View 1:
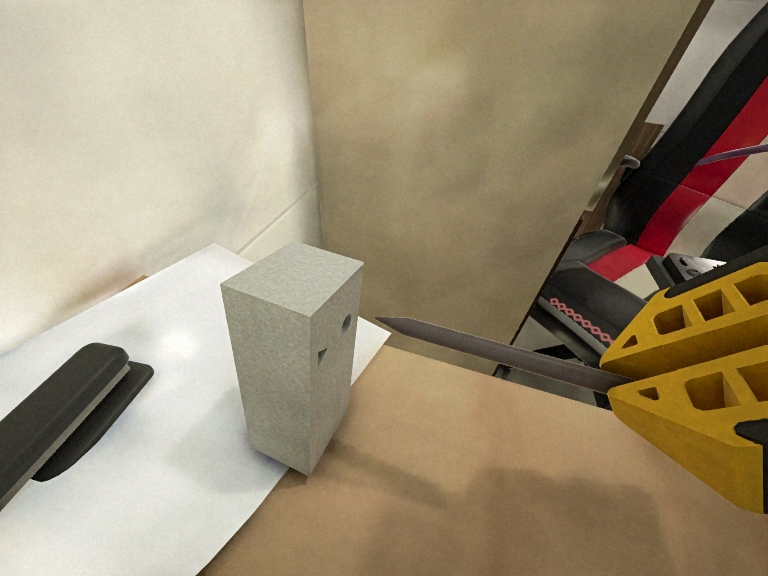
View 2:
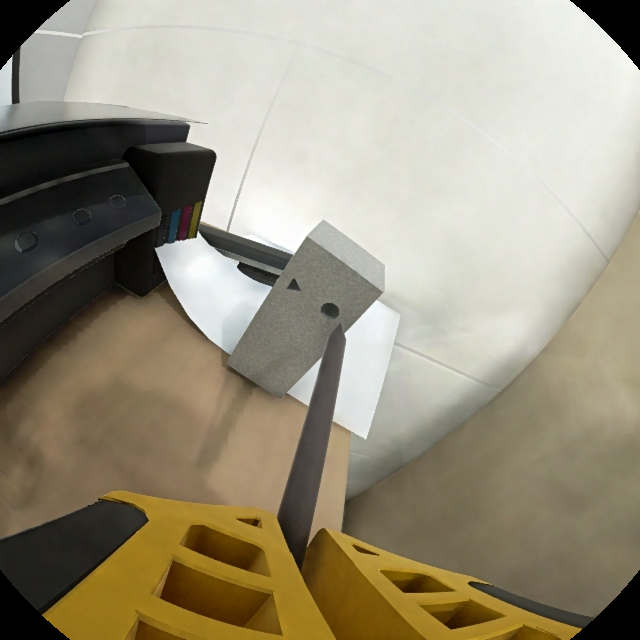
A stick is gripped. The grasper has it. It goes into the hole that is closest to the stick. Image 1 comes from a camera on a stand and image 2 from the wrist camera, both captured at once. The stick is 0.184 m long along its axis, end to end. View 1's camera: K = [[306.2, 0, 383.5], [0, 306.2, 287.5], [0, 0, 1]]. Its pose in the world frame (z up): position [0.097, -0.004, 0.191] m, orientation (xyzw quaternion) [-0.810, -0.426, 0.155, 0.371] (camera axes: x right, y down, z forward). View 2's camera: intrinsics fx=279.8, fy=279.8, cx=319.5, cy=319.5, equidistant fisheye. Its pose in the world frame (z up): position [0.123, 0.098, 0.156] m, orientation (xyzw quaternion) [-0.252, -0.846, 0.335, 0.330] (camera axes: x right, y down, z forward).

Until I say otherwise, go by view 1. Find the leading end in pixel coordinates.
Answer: (375, 317)
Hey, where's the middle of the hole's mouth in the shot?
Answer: (346, 324)
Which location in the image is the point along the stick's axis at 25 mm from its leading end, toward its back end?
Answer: (428, 332)
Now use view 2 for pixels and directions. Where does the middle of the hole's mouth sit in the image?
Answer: (329, 311)
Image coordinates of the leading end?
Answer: (340, 323)
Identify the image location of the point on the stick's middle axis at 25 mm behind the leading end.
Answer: (333, 354)
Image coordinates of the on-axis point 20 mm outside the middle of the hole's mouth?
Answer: (321, 333)
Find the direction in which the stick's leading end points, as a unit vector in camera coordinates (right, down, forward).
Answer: [0.17, -0.48, 0.86]
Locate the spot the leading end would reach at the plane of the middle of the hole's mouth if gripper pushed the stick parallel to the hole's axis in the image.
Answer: (343, 311)
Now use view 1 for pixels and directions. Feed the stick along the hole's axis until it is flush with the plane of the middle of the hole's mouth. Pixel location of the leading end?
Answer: (352, 309)
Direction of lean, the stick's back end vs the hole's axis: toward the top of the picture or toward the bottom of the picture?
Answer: Up
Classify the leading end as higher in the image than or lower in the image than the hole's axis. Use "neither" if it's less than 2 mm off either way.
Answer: Higher
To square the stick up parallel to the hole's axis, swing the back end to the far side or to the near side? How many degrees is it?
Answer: 2° to the far side
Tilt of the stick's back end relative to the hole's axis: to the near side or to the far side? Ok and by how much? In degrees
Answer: 2° to the near side
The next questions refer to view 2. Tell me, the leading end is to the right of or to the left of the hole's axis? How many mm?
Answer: 6.8 mm right
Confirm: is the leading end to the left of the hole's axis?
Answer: No
